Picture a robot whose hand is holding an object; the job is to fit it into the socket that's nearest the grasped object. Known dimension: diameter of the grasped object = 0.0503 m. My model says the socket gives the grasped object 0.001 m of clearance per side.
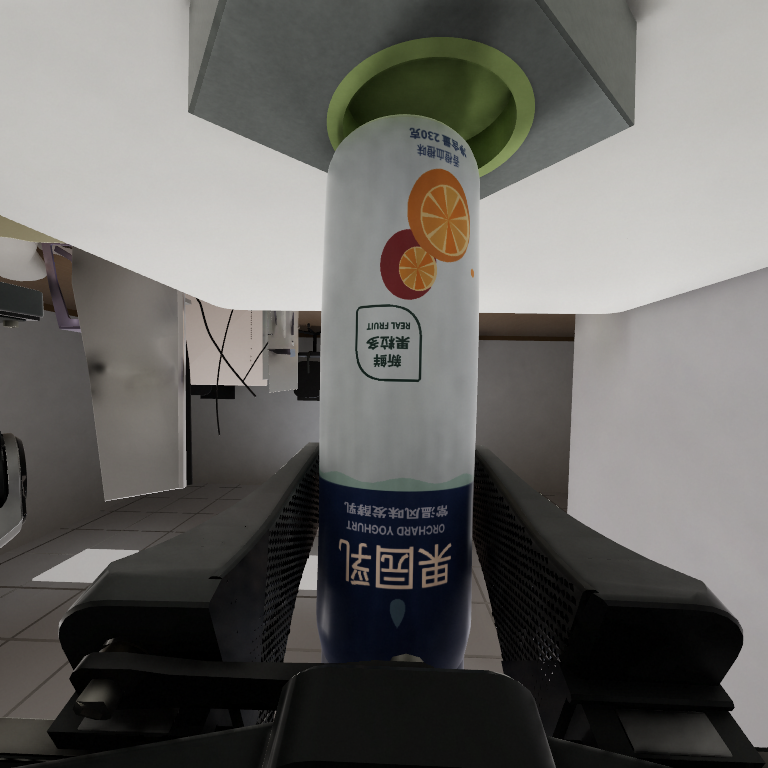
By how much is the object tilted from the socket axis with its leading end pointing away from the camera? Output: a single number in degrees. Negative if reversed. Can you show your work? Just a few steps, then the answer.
If it were straight, the object would be seen about 58° from end-on
It's seen about 53° from end-on
Its back end leans 58 - 53 = 5° toward the camera, so its leading end points away from the camera
Answer: 5

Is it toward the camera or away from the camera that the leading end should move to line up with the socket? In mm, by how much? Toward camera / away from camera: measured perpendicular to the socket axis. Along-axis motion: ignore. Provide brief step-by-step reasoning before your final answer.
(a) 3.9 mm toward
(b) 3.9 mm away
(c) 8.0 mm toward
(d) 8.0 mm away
Leading end at [402, 164], socket at [427, 135]
Gap along the axis ≈ 3.7 mm
Pushed straight in, it lands at [402, 153]
Its miss has a component of 16.9 px away from the camera
Scale that way ≈ 2.11 px/mm
Offset = 16.9 / 2.11 = 8.0 mm
Answer: c
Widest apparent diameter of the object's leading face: 129 px
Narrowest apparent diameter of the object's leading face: 93 px
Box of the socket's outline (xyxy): [342, 57, 516, 183]
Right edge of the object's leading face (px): [467, 162]
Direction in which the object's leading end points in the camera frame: [0.02, -1.00, 0.07]
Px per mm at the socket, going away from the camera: 2.3
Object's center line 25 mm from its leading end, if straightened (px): [401, 238]
